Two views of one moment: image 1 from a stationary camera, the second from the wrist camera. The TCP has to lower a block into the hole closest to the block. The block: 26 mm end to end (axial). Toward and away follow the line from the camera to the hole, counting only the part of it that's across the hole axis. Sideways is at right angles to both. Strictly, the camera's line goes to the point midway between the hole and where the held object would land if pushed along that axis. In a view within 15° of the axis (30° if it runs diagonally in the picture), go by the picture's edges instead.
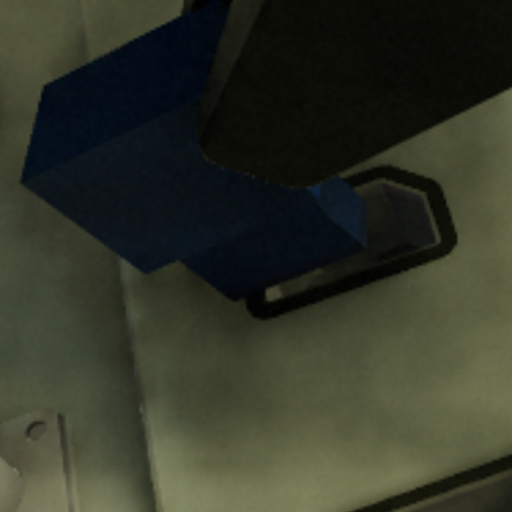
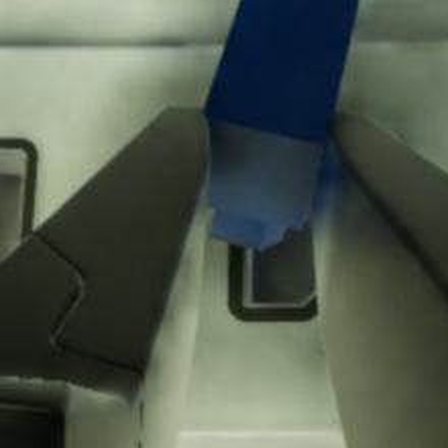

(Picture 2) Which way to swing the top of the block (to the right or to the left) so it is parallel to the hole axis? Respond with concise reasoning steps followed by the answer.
Lower end at (260, 188)
20 mm back along its center line: (279, 86)
If it were straight, that would be at (253, 140)
The difference has a component of 27.8 px to the right
At about 9.76 px/mm, that's 27.8 / 9.76 = 2.8 mm
Its top leans asin(2.8 / 20) = 8° that way, so its lower end points to the left
Answer: Left

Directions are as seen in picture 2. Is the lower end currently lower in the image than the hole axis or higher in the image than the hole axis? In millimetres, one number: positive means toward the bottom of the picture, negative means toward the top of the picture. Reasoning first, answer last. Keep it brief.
Lower end at (260, 188), hole at (290, 227)
Gap along the axis ≈ 4.7 mm
Pushed straight in, it lands at (261, 198)
Its miss has a component of 30.6 px toward the top of the picture
Scale that way ≈ 7.91 px/mm
Offset = 30.6 / 7.91 = 3.9 mm
Answer: -3.9

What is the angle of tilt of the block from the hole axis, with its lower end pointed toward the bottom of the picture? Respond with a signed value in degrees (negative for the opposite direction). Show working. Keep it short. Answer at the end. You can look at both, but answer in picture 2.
Lower end at (260, 188)
20 mm back along its center line: (279, 86)
If it were straight, that would be at (253, 140)
The difference has a component of 56.1 px toward the top of the picture
At about 9.19 px/mm, that's 56.1 / 9.19 = 6.1 mm
Its top leans asin(6.1 / 20) = 18° that way, so its lower end points toward the bottom of the picture
Answer: 18

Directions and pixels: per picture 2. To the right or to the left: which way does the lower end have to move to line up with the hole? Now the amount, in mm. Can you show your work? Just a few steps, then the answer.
Lower end at (260, 188), hole at (290, 227)
Gap along the axis ≈ 4.7 mm
Pushed straight in, it lands at (261, 198)
Its miss has a component of 27.2 px to the left
Scale that way ≈ 8.27 px/mm
Offset = 27.2 / 8.27 = 3.3 mm
Answer: Right, 3.3 mm

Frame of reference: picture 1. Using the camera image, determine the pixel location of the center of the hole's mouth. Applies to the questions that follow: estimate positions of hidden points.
(341, 234)

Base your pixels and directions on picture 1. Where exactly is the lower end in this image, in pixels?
(300, 245)

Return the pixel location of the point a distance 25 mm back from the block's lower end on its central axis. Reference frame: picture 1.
(128, 98)

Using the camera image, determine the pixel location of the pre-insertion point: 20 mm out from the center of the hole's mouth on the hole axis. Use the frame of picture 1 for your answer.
(280, 113)

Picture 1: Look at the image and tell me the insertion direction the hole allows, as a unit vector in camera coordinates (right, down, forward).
[0.17, 0.53, 0.83]

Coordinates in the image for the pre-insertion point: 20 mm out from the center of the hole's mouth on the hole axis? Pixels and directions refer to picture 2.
(288, 187)

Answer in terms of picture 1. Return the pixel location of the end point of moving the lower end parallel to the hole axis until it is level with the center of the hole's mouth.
(314, 270)
